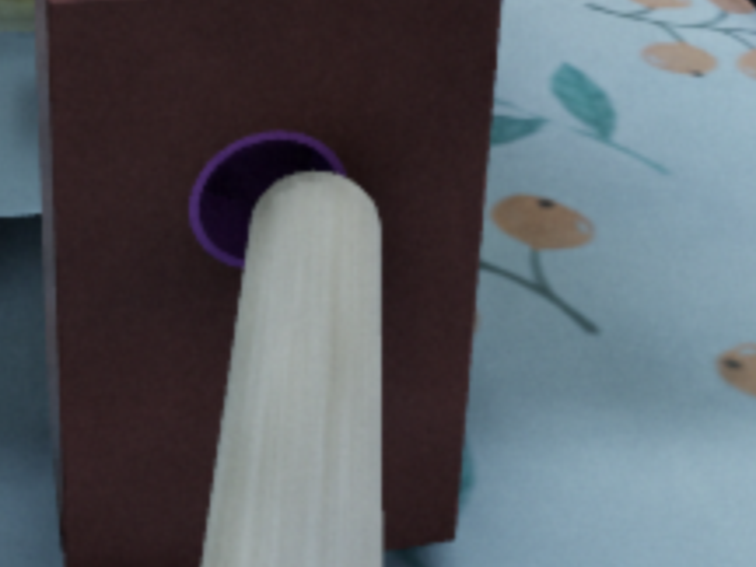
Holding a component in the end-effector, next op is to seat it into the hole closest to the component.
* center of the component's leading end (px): (315, 226)
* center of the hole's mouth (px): (269, 201)
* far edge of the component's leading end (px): (332, 282)
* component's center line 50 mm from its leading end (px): (300, 471)
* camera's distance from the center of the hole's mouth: 22.1 cm
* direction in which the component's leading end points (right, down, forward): [0.00, -0.29, 0.96]
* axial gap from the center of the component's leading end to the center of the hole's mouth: 4.1 mm
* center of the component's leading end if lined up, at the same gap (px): (275, 219)
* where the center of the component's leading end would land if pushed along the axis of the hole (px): (309, 209)

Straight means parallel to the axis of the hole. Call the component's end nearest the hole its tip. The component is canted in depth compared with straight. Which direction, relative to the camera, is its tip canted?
Away from the camera

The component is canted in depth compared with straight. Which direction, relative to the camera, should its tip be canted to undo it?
Toward the camera

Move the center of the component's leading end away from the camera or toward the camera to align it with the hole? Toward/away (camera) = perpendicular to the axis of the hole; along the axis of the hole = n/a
toward

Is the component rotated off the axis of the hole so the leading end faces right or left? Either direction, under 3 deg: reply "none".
right
